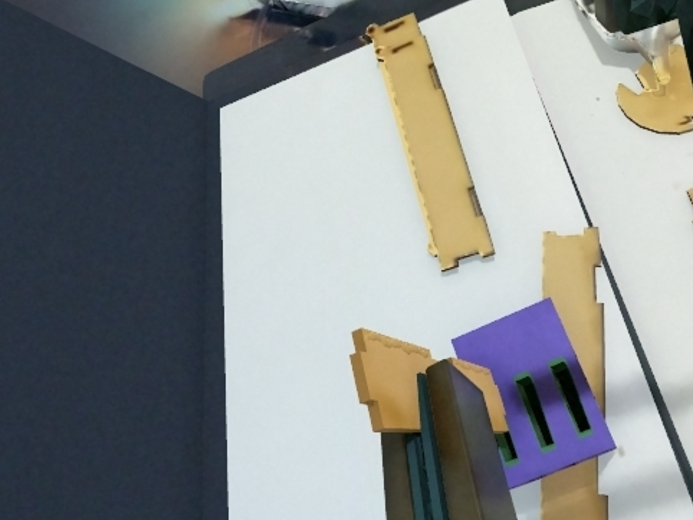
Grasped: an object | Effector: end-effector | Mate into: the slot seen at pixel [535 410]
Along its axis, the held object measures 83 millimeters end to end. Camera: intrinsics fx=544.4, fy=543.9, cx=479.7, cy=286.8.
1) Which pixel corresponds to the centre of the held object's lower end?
[498, 401]
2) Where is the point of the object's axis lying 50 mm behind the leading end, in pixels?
[433, 389]
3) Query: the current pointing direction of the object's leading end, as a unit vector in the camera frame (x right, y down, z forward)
[0.35, 0.24, 0.90]
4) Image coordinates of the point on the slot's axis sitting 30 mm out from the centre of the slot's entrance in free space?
[519, 403]
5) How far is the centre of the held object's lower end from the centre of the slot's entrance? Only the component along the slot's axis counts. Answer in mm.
Can't tell exactly when looking along the axis: about 0 to 11 mm. A side view would settle it.
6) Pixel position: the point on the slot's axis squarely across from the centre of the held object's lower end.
[534, 410]
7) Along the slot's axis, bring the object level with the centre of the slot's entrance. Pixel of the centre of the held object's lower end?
[500, 402]
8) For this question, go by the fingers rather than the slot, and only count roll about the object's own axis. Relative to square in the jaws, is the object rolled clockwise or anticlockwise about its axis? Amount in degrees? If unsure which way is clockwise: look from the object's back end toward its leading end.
Clockwise, 4°
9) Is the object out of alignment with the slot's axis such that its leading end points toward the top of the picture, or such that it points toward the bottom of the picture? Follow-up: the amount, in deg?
Up, 2°
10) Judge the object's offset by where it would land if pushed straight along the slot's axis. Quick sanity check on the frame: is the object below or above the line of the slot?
Above
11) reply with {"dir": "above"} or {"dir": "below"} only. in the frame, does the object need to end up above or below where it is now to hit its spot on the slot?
{"dir": "below"}
